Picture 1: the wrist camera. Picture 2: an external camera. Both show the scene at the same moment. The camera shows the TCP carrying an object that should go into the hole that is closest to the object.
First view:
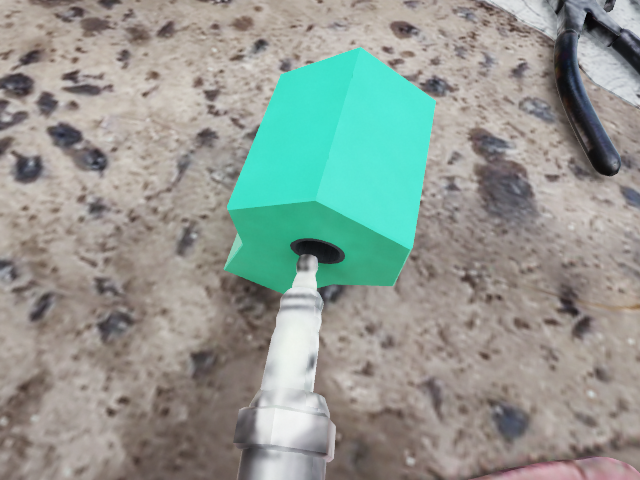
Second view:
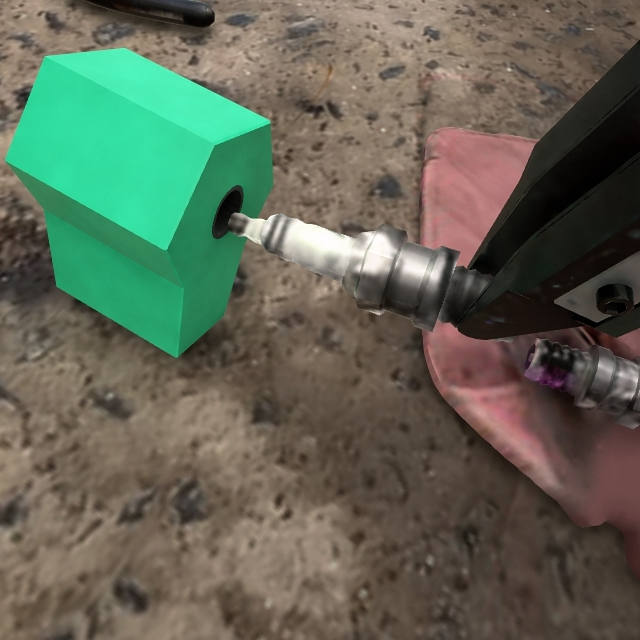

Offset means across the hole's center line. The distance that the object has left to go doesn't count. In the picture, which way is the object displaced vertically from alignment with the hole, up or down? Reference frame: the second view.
Down

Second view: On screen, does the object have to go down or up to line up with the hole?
Up

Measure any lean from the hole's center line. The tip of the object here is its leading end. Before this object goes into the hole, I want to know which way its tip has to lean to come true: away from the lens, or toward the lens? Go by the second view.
Toward the lens

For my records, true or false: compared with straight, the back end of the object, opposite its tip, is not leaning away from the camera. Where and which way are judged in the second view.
True

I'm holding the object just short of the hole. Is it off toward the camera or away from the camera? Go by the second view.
It's off toward the camera.

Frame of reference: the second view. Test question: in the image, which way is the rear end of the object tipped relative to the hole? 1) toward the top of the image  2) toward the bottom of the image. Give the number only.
1
